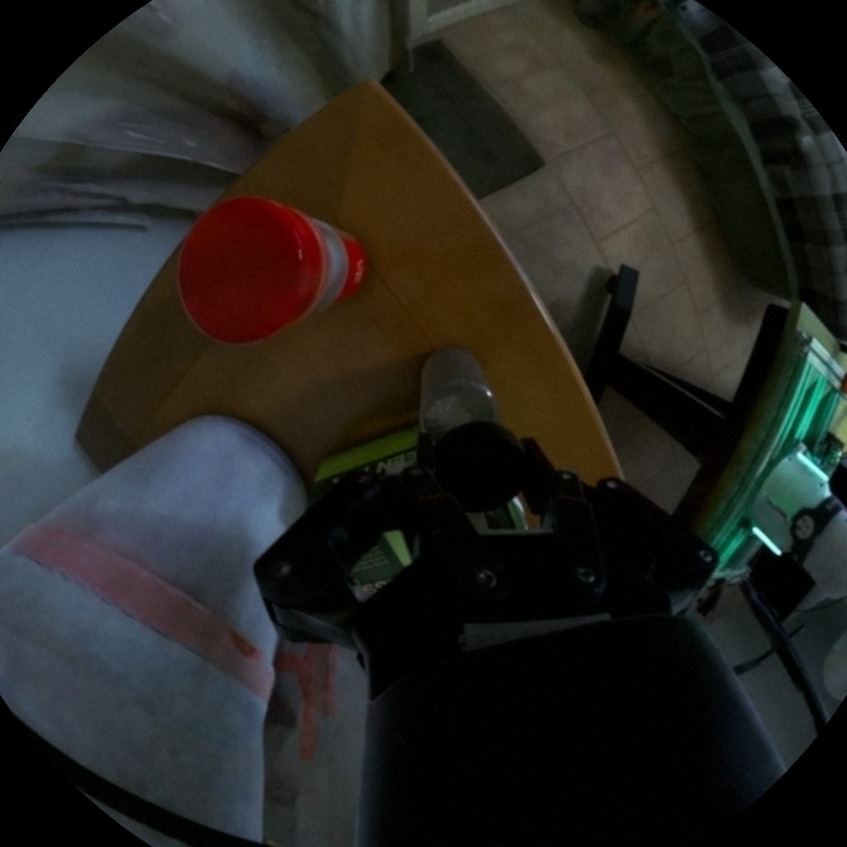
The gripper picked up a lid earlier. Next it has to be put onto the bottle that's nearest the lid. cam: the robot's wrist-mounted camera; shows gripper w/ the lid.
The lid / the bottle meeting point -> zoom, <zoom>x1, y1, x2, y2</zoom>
<zoom>400, 330, 570, 500</zoom>
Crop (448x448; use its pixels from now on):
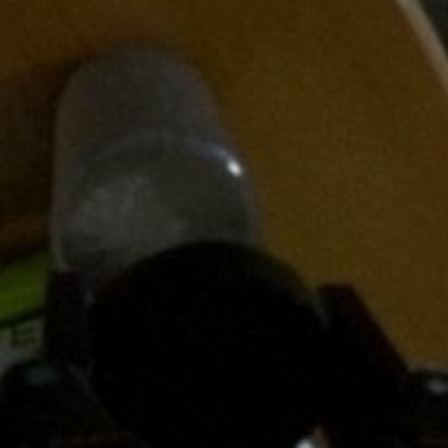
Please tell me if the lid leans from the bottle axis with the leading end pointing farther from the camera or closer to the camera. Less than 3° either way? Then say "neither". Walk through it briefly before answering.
If it were straight, the lid would be seen about 33° from end-on
It's seen about 37° from end-on
Its rear end leans 37 - 33 = 4° farther from the camera, so its leading end points closer to the camera
So: closer
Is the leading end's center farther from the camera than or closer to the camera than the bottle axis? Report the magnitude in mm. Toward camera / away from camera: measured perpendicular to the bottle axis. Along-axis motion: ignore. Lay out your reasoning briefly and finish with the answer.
Leading end at [202, 349], bottle at [159, 238]
Gap along the axis ≈ 24.5 mm
Pushed straight on, it lands at [188, 284]
Its miss has a component of 51.4 px farther from the camera
Scale that way ≈ 4.42 px/mm
Offset = 51.4 / 4.42 = 11.6 mm
So: farther, 11.6 mm
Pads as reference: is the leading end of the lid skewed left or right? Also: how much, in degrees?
0°
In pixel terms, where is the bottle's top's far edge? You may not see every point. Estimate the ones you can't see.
[176, 317]
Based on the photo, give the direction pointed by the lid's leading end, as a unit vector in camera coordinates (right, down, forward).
[0.01, -0.49, 0.87]
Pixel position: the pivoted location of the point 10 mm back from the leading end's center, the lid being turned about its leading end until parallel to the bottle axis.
[209, 380]
